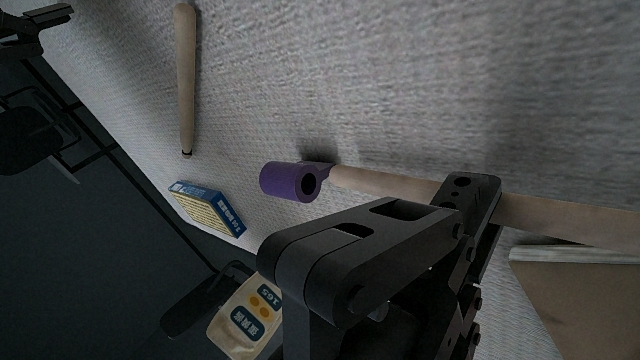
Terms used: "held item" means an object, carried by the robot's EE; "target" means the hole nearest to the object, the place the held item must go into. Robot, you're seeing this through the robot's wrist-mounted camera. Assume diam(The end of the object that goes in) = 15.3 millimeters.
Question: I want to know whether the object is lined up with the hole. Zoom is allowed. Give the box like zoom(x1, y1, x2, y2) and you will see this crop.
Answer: zoom(300, 80, 430, 210)
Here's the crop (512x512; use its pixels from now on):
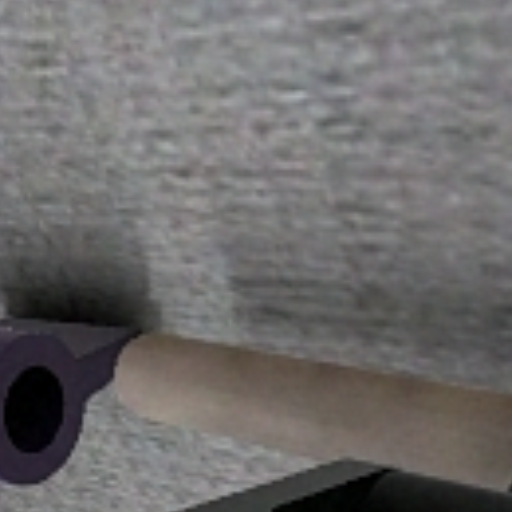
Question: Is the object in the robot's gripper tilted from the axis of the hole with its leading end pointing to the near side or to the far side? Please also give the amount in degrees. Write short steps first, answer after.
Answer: If it were straight, the object would be seen about 52° from end-on
It's seen about 47° from end-on
Its rear end leans 52 - 47 = 5° to the near side, so its leading end points to the far side
=> 5° to the far side
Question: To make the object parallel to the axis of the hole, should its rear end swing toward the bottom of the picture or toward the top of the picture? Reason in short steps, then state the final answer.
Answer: Leading end at (133, 371)
50 mm back along its center line: (383, 417)
If it were straight, that would be at (398, 402)
The difference has a component of 16.9 px toward the bottom of the picture
At about 6.84 px/mm, that's 16.9 / 6.84 = 2.5 mm
Its rear end leans asin(2.5 / 50) = 3° that way, so its leading end points toward the top of the picture
=> up
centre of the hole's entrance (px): (35, 409)
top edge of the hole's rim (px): (41, 365)
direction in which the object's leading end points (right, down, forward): [-0.69, -0.15, 0.71]
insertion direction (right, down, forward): [-0.75, -0.11, 0.66]
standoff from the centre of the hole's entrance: 19.9 mm
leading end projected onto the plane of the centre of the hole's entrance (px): (51, 361)
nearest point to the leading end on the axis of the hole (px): (117, 422)
